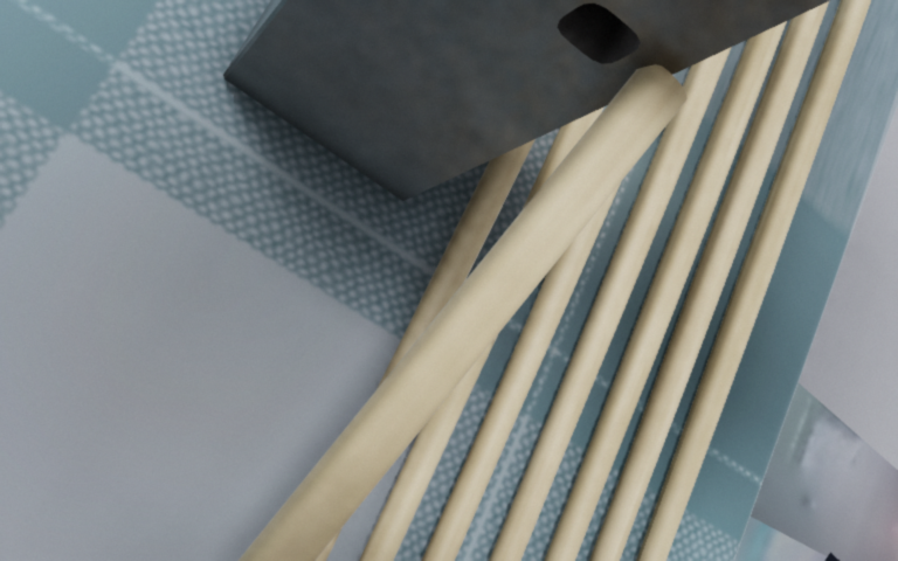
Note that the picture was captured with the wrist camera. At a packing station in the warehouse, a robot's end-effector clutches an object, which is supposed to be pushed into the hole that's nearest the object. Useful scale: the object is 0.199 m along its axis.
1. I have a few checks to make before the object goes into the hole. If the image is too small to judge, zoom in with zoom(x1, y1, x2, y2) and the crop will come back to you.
zoom(450, 0, 820, 370)
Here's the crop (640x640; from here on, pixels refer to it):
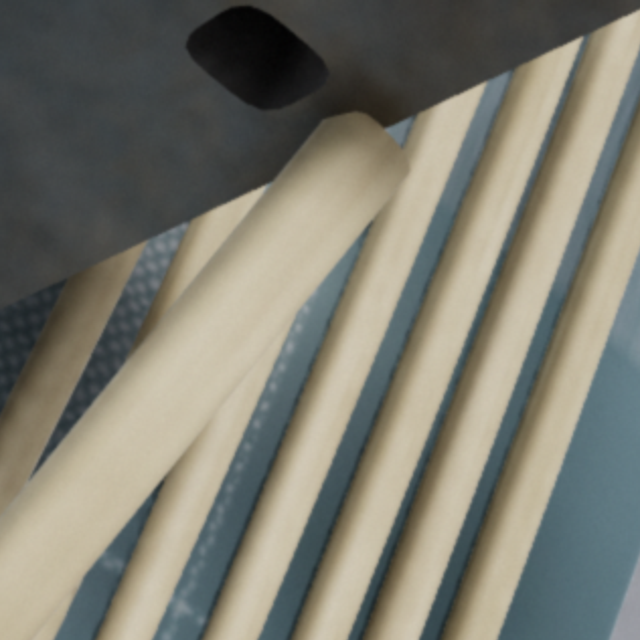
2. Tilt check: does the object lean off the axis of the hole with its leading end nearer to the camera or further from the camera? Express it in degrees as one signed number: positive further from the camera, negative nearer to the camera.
-12
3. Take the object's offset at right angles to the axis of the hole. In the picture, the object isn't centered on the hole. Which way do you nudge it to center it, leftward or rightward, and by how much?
Leftward, 9 mm
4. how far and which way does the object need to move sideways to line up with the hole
9 mm left
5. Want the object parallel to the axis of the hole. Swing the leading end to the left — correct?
Yes
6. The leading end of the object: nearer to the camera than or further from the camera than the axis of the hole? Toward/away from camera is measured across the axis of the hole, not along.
Further
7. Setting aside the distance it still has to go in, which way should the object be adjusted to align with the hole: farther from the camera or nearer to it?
Nearer
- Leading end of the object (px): (370, 140)
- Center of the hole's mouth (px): (256, 59)
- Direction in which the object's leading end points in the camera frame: [0.63, -0.77, 0.12]
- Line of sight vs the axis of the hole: 53°
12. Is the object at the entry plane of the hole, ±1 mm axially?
Yes
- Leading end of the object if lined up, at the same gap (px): (250, 71)
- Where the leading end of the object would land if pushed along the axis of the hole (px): (375, 128)
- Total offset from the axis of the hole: 9 mm
